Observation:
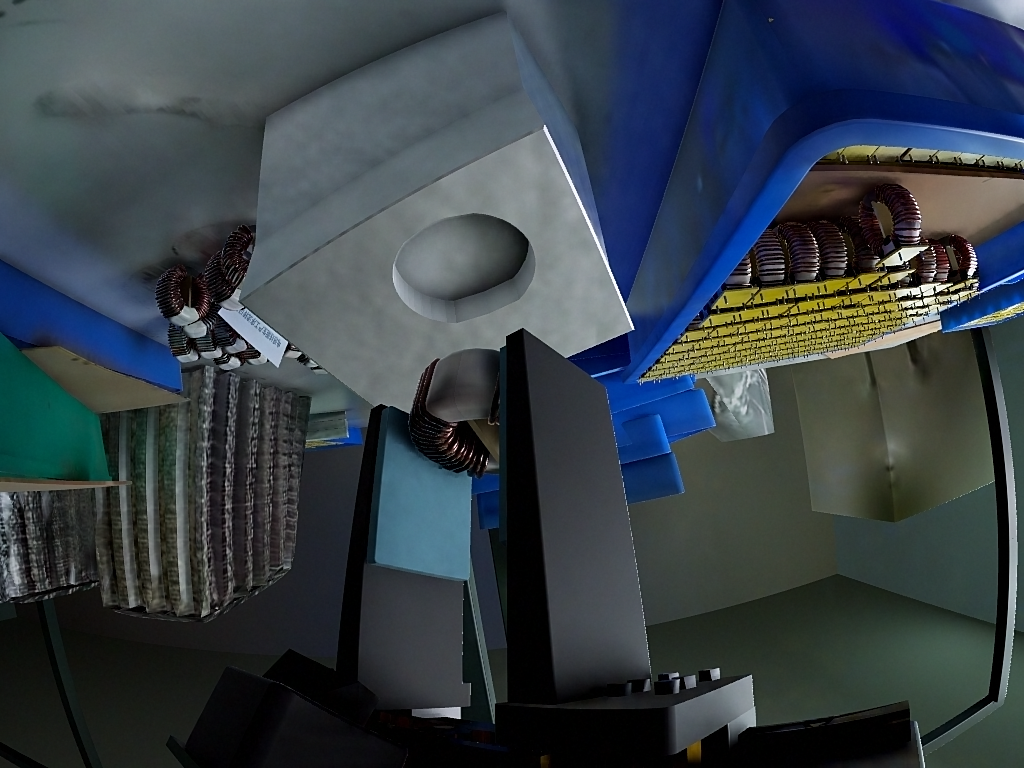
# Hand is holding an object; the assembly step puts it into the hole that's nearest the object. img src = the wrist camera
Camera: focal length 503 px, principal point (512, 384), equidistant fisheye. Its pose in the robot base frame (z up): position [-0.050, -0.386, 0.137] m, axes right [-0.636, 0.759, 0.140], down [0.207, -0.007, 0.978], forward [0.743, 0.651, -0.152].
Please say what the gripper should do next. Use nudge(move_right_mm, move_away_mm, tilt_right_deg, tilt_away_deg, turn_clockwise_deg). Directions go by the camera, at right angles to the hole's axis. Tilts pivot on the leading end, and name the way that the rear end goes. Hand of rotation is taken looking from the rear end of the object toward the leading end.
nudge(-2.5, -4.8, 15, 2, 0)
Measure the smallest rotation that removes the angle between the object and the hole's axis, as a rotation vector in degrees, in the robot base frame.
[-12, -7, -7]
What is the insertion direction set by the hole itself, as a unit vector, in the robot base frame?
[0.38, 0.26, -0.89]
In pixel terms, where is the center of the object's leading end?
(494, 389)
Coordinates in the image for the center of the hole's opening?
(464, 273)
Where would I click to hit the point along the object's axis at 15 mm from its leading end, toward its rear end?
(486, 441)
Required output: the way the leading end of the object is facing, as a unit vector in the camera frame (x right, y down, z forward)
[0.10, -0.79, 0.61]
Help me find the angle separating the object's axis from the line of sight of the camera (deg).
53.4°
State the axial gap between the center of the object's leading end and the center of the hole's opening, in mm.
38.8 mm
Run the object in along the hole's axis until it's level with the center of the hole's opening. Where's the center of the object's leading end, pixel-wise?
(475, 283)
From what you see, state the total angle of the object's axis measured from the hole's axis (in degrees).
15.2°
